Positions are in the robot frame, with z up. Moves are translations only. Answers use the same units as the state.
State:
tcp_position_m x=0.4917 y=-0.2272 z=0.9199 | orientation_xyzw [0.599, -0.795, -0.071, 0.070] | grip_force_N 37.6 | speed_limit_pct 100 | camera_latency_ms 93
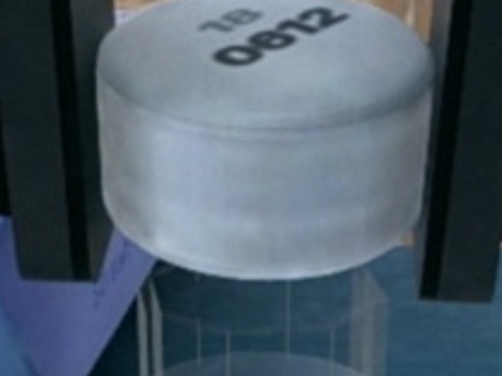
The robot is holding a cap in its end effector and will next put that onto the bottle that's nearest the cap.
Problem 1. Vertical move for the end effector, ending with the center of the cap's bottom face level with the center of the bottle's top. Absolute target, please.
x=0.4917 y=-0.2272 z=0.9113
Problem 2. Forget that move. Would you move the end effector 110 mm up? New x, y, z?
x=0.4917 y=-0.2272 z=1.0299
